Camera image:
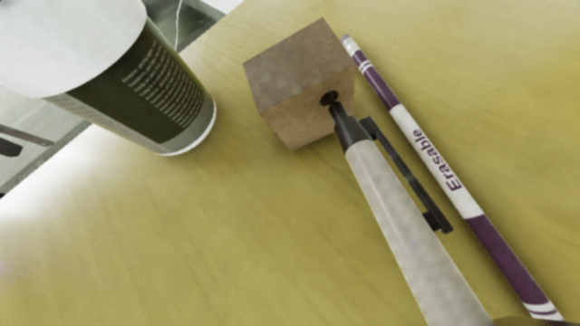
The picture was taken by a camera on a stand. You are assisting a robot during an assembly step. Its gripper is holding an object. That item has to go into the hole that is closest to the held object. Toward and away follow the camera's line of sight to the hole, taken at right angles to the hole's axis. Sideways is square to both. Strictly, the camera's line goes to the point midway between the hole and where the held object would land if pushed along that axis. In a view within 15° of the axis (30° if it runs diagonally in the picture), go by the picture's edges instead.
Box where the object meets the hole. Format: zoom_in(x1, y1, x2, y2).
zoom_in(280, 60, 400, 180)
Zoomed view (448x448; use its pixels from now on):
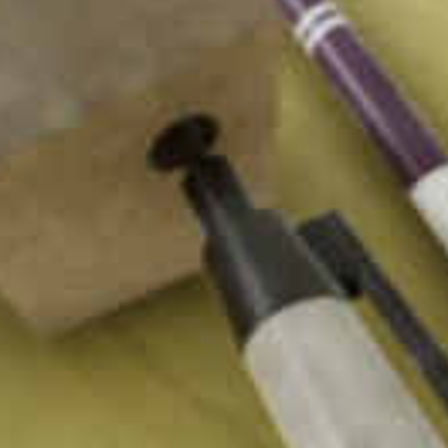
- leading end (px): (204, 174)
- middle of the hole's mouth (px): (183, 144)
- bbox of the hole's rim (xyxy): [147, 114, 219, 172]
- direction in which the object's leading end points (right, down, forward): [-0.18, -0.77, 0.61]
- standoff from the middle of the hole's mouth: 0.6 cm
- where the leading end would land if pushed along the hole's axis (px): (182, 134)
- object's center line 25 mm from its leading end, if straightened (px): (317, 376)

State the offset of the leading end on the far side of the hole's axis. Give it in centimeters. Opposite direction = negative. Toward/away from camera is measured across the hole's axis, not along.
-0.2

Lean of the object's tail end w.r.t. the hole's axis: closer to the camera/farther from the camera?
closer
